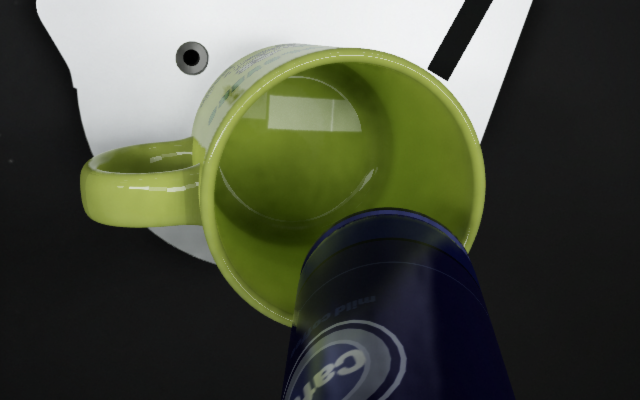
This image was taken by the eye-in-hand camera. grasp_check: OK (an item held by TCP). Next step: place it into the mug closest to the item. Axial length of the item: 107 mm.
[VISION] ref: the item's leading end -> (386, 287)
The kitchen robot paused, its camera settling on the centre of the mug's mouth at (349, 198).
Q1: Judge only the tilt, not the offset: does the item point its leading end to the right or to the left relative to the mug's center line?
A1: right
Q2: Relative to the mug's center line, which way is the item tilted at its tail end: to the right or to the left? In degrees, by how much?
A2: left, 14.1°
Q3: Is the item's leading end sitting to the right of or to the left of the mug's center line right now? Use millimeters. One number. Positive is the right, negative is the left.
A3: 9
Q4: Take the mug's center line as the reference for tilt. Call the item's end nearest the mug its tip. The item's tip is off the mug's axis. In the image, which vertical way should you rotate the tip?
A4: Down
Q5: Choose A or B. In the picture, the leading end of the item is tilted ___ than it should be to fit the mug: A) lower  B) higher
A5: B
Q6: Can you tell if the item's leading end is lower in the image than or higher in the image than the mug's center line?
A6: lower
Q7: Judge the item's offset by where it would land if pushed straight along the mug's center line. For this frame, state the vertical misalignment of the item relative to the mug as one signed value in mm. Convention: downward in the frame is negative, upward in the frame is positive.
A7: -24 mm
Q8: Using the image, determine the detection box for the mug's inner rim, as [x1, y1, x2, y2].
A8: [213, 61, 476, 324]
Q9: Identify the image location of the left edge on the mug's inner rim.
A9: (211, 204)
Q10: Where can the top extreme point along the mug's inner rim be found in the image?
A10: (350, 59)
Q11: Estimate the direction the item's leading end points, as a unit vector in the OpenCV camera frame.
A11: [0.04, -0.37, 0.93]
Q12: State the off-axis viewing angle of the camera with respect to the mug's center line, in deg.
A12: 19.0°
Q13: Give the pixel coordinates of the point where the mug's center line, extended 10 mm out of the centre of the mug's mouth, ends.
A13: (357, 206)
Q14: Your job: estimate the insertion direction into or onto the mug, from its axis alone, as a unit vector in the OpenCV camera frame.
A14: [-0.20, -0.22, 0.95]
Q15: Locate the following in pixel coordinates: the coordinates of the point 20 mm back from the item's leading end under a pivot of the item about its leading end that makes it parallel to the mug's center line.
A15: (408, 312)
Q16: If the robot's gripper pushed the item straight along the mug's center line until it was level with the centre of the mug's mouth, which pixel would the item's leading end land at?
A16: (376, 275)
